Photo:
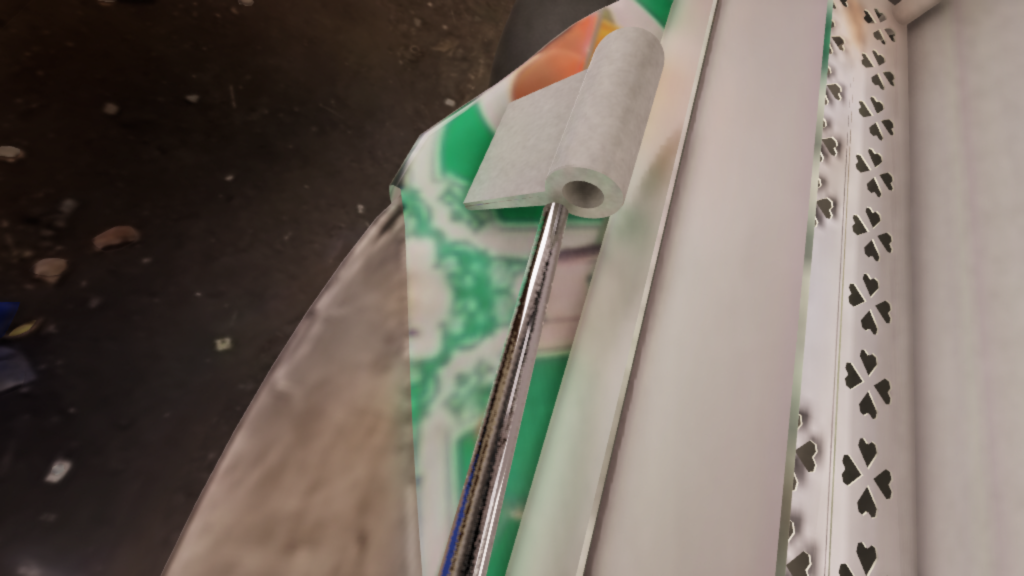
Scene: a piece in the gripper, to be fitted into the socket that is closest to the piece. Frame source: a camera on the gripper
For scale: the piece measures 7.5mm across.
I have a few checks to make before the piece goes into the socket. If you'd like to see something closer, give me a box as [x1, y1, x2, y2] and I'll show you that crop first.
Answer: [490, 150, 640, 300]
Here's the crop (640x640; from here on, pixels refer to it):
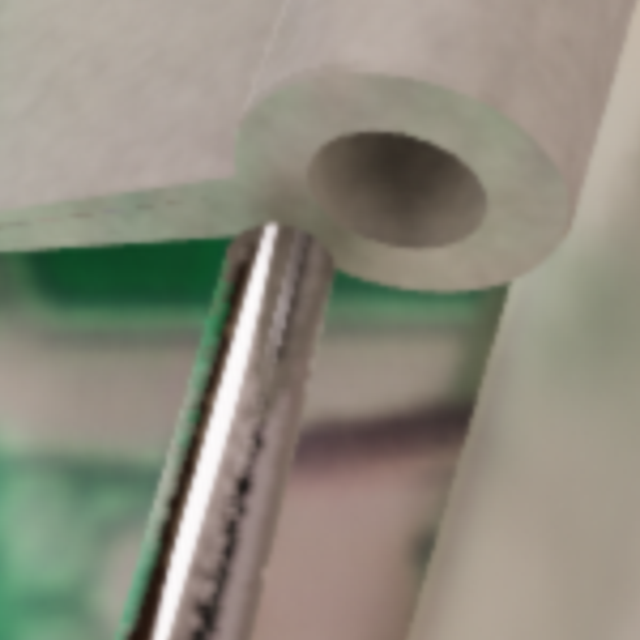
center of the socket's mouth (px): (395, 193)
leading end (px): (279, 266)
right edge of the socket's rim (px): (484, 221)
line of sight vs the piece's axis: 45°
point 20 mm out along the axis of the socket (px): (300, 473)
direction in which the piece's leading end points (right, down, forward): [0.25, -0.83, 0.50]
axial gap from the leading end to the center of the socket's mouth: 2 mm
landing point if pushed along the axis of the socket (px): (290, 236)
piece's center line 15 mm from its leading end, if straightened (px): (210, 458)

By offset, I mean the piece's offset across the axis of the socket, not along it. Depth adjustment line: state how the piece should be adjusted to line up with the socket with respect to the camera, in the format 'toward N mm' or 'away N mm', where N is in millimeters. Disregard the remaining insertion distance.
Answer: toward 8 mm

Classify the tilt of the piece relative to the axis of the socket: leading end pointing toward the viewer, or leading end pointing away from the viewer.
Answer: away

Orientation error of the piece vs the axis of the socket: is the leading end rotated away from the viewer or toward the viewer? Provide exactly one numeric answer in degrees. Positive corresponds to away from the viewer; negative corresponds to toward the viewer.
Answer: 14

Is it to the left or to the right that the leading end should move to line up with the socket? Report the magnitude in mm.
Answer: 6 mm right

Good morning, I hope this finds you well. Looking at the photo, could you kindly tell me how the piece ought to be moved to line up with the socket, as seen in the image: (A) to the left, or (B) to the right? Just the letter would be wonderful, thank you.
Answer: B
